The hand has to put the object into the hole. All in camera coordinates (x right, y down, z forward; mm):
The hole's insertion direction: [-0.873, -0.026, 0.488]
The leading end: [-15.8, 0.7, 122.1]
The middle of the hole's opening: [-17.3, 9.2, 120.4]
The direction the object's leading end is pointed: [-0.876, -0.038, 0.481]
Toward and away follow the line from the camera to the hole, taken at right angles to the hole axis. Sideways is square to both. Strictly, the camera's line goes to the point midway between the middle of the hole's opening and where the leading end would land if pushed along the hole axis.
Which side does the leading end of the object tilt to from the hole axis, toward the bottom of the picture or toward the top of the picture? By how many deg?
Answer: 1 deg up

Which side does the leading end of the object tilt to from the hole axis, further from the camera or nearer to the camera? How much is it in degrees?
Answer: 0 deg

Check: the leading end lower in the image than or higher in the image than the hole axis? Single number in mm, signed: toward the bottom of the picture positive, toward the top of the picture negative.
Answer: -8.6

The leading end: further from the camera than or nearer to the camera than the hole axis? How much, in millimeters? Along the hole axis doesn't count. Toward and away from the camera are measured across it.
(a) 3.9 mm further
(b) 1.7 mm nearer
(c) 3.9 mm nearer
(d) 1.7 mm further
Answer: d
